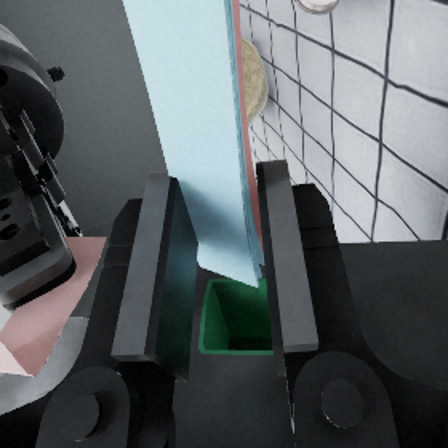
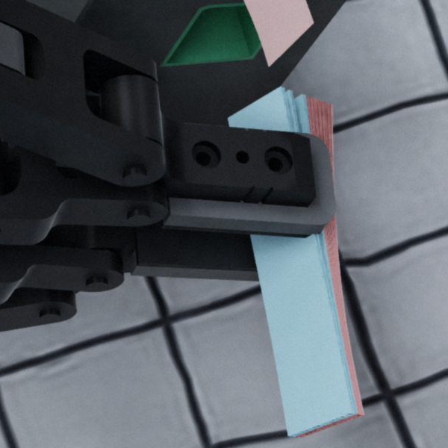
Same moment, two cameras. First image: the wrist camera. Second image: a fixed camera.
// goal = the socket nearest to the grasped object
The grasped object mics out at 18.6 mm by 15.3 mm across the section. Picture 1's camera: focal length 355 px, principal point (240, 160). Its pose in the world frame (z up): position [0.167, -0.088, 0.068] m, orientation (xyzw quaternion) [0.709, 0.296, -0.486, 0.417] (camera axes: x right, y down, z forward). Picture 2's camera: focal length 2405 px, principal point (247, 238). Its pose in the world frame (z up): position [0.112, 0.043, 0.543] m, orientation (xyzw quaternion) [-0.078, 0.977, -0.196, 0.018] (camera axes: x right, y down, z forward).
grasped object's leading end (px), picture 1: (238, 251)
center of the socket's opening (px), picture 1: (245, 313)
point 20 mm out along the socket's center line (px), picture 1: (235, 274)
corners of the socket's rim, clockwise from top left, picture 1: (210, 282), (285, 281), (287, 350), (199, 349)
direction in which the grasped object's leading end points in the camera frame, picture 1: [0.11, 0.67, 0.73]
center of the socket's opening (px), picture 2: (227, 33)
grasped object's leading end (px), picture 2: (279, 109)
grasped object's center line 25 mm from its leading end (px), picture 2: (293, 210)
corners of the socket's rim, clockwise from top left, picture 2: (204, 6), (290, 3), (248, 59), (165, 63)
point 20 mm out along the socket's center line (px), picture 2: (251, 111)
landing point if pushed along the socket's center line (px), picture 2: (255, 32)
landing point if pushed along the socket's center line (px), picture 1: (246, 291)

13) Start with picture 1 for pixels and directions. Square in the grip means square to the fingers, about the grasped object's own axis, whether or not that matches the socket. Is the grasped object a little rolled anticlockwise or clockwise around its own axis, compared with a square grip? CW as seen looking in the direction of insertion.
clockwise

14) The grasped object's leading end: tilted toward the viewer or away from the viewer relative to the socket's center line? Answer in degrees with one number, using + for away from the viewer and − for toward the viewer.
9.1

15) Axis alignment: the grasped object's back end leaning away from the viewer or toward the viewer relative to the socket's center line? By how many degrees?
9.1 degrees toward

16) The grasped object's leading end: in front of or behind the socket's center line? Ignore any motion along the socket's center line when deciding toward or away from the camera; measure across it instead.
behind

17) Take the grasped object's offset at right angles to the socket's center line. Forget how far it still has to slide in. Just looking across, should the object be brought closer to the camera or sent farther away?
closer

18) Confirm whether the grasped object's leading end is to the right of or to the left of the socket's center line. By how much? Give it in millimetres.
2 mm right

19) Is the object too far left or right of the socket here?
right

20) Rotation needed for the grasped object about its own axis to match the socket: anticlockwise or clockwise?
anticlockwise

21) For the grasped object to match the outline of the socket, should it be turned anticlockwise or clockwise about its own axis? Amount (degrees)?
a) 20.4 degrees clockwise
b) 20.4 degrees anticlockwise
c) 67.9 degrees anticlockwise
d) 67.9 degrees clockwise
b
